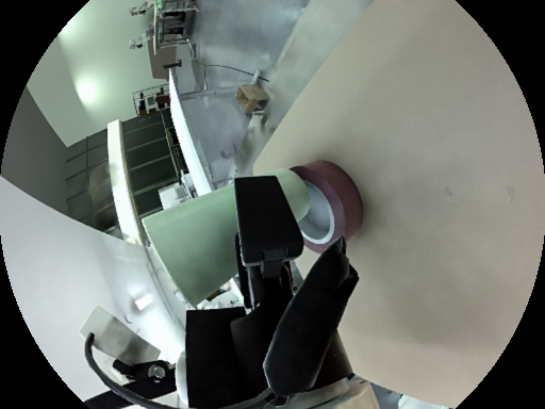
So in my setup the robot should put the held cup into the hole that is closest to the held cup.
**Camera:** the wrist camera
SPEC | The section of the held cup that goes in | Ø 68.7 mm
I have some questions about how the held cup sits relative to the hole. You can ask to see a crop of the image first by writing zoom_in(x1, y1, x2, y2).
zoom_in(140, 90, 410, 360)
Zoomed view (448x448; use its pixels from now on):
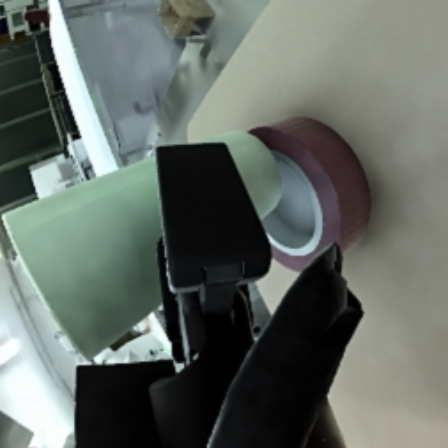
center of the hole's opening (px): x=278, y=204
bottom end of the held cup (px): x=247, y=172
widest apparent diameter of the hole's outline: 99 px
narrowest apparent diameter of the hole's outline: 58 px
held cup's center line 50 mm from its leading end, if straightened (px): x=188, y=197
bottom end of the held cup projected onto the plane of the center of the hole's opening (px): x=256, y=168
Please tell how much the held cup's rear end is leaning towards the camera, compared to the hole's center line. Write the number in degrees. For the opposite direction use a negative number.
8.3
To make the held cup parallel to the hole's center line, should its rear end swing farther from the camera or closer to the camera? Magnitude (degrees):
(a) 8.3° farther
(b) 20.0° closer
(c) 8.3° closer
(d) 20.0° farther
a
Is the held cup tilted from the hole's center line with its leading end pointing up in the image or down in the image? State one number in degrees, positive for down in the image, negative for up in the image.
-6.0
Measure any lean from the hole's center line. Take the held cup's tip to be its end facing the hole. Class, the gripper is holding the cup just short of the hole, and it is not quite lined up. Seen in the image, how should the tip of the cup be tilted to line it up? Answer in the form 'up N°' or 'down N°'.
down 6.0°
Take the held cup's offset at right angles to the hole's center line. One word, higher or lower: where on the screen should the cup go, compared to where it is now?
lower
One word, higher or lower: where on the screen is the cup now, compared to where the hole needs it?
higher
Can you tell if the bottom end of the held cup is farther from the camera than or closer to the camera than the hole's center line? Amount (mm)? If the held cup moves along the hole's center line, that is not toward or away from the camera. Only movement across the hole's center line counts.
Can't tell exactly from this view: somewhere between 1 mm closer and 9 mm farther. A closer look or another angle would help.
